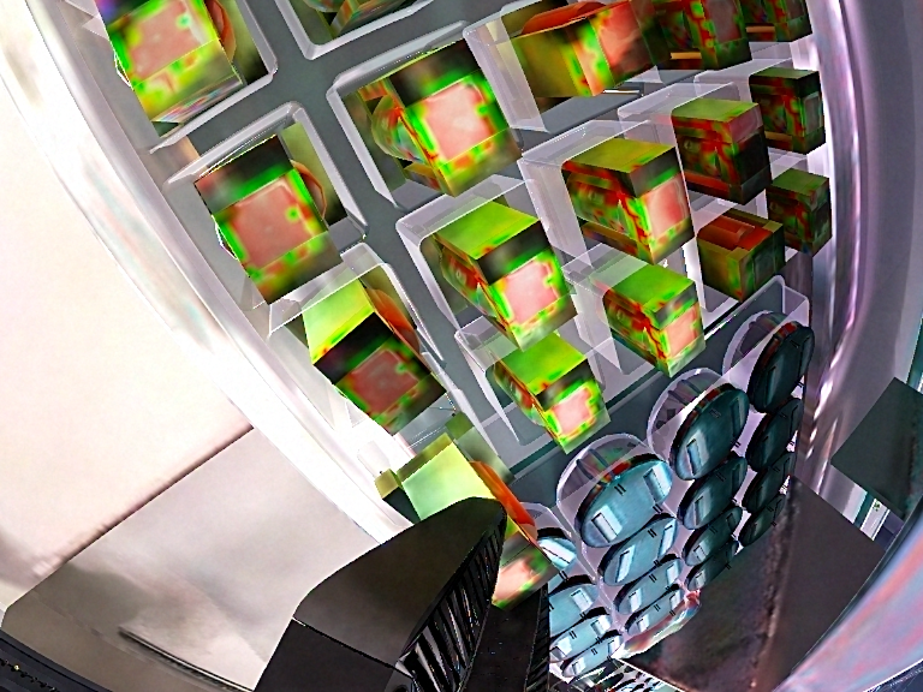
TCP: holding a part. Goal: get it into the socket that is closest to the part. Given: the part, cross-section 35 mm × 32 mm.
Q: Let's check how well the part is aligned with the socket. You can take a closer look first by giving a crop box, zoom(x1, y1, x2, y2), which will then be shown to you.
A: zoom(240, 280, 570, 610)
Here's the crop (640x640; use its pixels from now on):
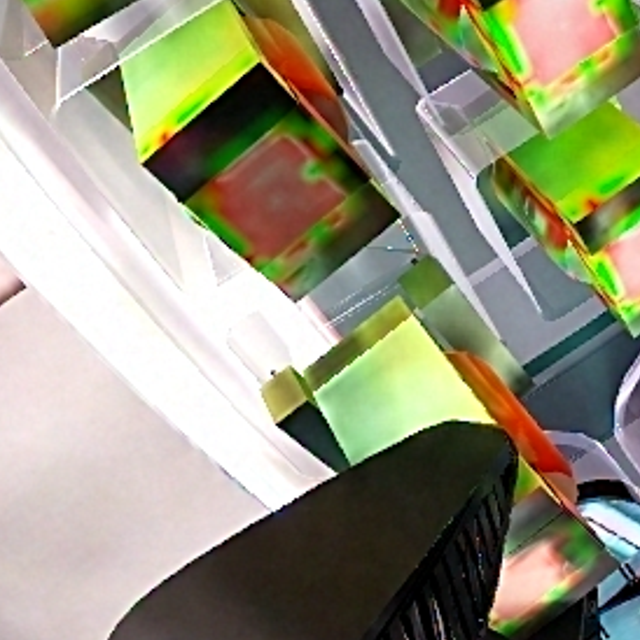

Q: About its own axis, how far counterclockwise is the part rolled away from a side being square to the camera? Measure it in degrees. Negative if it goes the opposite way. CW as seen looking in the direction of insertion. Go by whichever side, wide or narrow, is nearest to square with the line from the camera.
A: 8

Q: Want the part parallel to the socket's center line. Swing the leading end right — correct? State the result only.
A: Yes

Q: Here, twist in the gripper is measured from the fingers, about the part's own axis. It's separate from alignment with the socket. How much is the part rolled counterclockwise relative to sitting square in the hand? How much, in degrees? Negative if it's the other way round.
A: 5

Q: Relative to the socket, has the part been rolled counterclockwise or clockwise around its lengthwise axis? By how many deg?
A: Counterclockwise, 6°

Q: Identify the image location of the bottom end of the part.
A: (381, 355)

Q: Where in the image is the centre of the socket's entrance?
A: (375, 344)

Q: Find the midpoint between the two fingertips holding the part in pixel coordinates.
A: (526, 481)

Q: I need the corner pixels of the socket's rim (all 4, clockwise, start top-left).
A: (218, 333), (426, 205), (510, 349), (331, 460)

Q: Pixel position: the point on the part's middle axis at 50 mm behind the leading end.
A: (521, 563)

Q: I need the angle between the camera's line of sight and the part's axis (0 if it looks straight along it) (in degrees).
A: 44°

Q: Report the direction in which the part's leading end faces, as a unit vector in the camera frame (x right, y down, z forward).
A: [-0.42, -0.40, 0.82]

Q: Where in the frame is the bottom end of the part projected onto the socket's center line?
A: (381, 355)

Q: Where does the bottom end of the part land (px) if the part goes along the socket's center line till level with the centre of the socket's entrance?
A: (375, 343)

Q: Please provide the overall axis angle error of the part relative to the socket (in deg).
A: 3°
